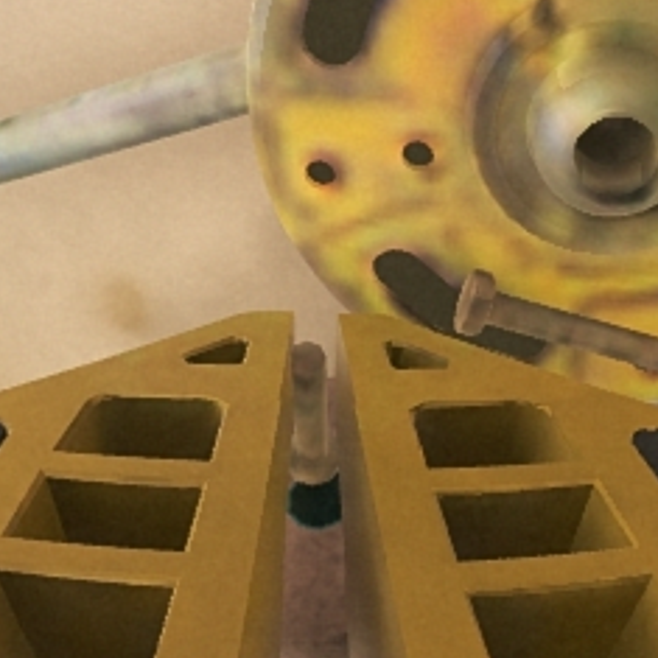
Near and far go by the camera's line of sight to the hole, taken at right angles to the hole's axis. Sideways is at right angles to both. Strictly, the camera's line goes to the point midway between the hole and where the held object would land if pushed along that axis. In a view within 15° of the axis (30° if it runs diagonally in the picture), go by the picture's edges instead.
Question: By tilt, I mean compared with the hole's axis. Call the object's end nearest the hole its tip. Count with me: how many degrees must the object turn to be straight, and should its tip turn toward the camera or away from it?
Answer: 11 degrees, toward the camera.
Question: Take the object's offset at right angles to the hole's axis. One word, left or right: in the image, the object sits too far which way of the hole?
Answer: right
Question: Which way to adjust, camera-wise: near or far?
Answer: Near.
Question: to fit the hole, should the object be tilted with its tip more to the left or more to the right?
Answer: right
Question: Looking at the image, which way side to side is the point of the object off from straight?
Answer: Left
